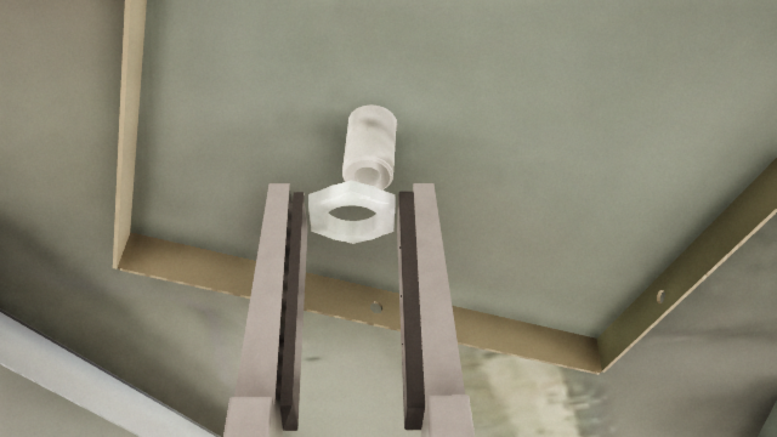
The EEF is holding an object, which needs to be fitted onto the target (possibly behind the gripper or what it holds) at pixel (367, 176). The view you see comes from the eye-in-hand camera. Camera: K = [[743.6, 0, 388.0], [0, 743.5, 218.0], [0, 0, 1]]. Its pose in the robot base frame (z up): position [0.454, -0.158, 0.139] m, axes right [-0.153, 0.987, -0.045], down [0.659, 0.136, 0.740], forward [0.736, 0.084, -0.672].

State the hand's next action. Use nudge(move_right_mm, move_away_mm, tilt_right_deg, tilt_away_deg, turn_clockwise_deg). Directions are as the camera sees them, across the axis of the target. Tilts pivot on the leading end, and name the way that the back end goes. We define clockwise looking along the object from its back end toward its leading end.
nudge(2.6, 0.0, -4, -9, 0)
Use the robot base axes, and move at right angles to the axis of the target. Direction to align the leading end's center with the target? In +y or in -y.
+y
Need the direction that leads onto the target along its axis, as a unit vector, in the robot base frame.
[0.00, 0.00, -1.00]
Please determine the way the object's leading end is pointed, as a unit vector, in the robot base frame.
[-0.16, -0.08, -0.98]
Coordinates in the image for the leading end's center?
(352, 206)
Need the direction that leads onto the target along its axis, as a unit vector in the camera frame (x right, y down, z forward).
[0.04, -0.74, 0.67]
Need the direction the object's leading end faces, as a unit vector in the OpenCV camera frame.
[-0.01, -0.84, 0.54]
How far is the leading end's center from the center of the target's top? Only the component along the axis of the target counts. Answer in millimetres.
9 mm
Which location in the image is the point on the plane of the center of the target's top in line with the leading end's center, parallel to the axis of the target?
(355, 175)
